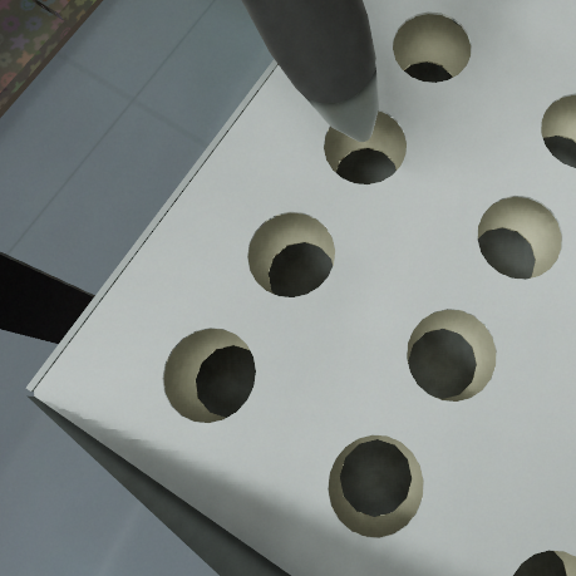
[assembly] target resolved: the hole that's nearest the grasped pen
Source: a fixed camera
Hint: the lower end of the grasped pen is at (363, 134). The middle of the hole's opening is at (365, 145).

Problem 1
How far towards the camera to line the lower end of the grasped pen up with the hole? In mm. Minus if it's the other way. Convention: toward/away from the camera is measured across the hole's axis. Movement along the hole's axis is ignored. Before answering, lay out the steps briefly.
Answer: Bottom at (363, 134), hole at (365, 145)
Gap along the axis ≈ 11.7 mm
Pushed straight in, it lands at (364, 164)
Its miss has a component of 19.2 px nearer to the camera
Scale that way ≈ 6.56 px/mm
Offset = 19.2 / 6.56 = 2.9 mm
Answer: -2.9
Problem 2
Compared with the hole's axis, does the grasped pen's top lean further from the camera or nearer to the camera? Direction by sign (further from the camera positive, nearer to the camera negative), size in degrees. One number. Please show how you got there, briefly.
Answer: If it were straight, the grasped pen would be seen about 22° from end-on
It's seen about 32° from end-on
Its top leans 32 - 22 = 10° further from the camera, so its bottom points nearer to the camera
Answer: 10
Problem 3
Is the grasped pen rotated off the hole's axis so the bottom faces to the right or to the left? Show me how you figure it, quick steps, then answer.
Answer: Bottom at (363, 134)
20 mm back along its center line: (321, 39)
If it were straight, that would be at (360, 61)
The difference has a component of 38.3 px to the left
At about 9.71 px/mm, that's 38.3 / 9.71 = 3.9 mm
Its top leans asin(3.9 / 20) = 11° that way, so its bottom points to the right
Answer: Right
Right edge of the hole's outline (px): (406, 143)
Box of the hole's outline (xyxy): [323, 106, 406, 184]
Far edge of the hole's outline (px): (363, 106)
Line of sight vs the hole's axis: 21 deg
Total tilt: 14 deg
